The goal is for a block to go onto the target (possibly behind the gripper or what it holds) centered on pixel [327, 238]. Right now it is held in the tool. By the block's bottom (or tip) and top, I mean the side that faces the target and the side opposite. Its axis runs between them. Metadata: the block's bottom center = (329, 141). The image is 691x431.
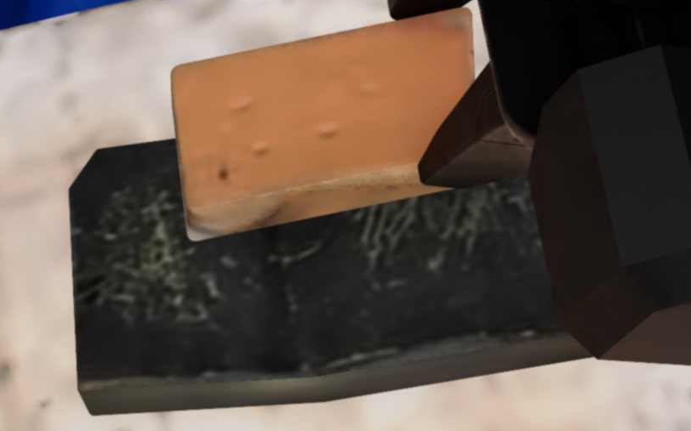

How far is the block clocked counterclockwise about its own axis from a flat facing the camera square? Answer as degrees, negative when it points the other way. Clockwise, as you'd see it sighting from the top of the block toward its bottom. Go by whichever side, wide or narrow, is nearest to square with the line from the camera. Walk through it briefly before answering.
Across its bottom, its midline runs from (180, 172) to (478, 110)
Square to the camera, that would run from (185, 193) to (472, 89)
So it's rolled about 10° clockwise
So: -10
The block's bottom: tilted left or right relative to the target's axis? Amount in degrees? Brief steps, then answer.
Bottom at (329, 141)
10 mm back along its center line: (319, 116)
If it were straight, that would be at (322, 108)
The difference has a component of 4.4 px left
At about 5.0 px/mm, that's 4.4 / 5.0 = 0.9 mm
Its top leans asin(0.9 / 10) = 5° that way, so its bottom points right
So: Right, 5 degrees
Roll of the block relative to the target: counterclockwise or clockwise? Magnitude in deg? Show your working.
Across its bottom, its midline runs from (180, 172) to (478, 110)
Matched to the target, that would run from (180, 168) to (479, 114)
So it's rolled about 2° counterclockwise
So: Counterclockwise, 2 degrees
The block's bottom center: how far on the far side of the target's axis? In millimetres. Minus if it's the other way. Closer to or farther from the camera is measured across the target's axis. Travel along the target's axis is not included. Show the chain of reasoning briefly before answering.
Bottom at (329, 141), target at (327, 238)
Gap along the axis ≈ 19.7 mm
Pushed straight on, it lands at (340, 203)
Its miss has a component of 31.4 px away from the camera
Scale that way ≈ 3.64 px/mm
Offset = 31.4 / 3.64 = 8.6 mm
So: 8.6
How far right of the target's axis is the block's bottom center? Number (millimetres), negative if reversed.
4.2
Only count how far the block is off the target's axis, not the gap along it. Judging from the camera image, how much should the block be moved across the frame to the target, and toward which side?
4.2 mm toward the left
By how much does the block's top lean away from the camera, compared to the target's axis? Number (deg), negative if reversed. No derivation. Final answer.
-10
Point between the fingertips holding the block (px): (429, 101)
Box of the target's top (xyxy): [65, 81, 613, 409]
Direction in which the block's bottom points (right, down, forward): [0.16, 0.48, 0.87]
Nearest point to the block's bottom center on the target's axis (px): (314, 176)
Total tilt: 11 degrees
